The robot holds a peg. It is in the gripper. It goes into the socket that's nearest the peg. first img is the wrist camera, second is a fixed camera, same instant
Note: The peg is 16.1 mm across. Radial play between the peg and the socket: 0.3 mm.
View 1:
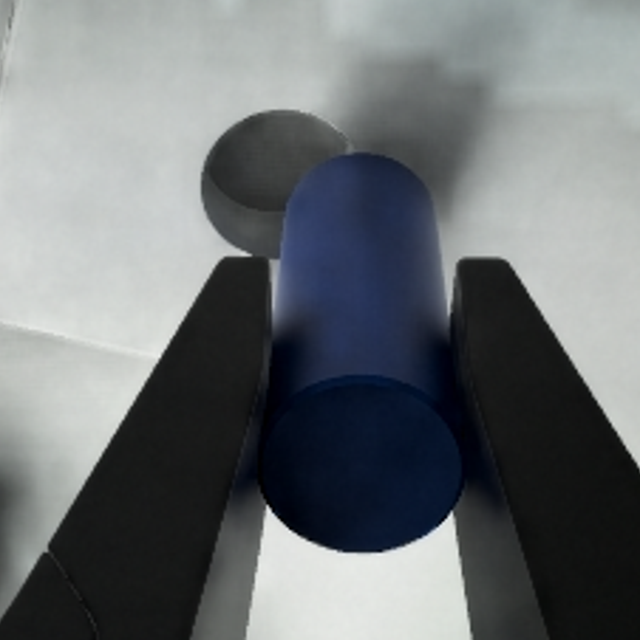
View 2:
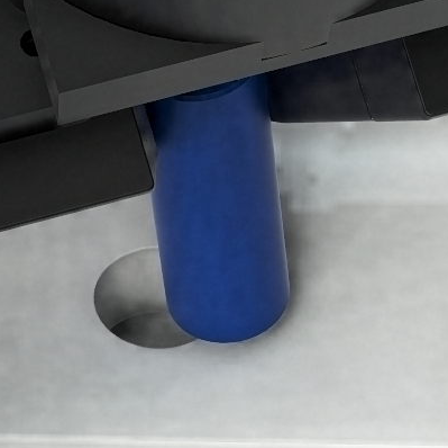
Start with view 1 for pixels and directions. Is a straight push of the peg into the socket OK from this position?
Not yet. Tilt the peg's back end 6 deg right, pivoting on its leading end. Move the peg 7.3 mm left and 5.4 mm closer to the camera. Then guide it straight in.
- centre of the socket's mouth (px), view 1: (281, 186)
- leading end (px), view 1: (360, 222)
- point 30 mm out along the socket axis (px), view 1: (302, 309)
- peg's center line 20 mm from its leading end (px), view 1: (360, 304)
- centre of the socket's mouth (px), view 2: (159, 296)
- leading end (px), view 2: (228, 295)
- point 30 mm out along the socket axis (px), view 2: (162, 144)
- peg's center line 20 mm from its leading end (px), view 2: (215, 199)
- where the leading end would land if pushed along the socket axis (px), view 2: (228, 304)
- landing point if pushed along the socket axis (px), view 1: (358, 216)
